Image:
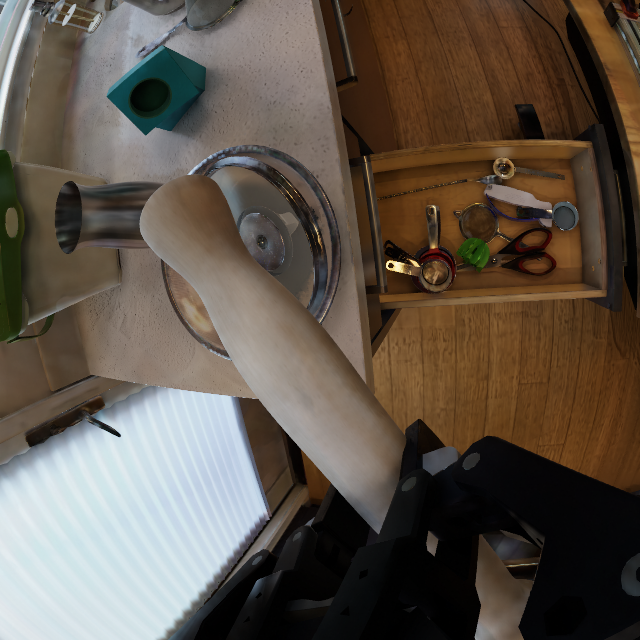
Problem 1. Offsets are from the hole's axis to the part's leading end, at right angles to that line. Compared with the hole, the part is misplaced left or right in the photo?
Right
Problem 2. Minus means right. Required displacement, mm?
1.7 mm
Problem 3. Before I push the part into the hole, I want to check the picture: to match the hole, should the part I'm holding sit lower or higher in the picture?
lower
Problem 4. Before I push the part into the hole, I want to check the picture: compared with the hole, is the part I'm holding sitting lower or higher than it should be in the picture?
higher
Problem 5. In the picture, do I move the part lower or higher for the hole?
Move it lower in the picture.
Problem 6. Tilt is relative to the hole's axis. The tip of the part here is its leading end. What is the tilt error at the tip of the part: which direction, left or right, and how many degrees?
Left, 11°
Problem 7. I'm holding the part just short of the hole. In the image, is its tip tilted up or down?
Up
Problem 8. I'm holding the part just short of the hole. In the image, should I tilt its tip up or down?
Down
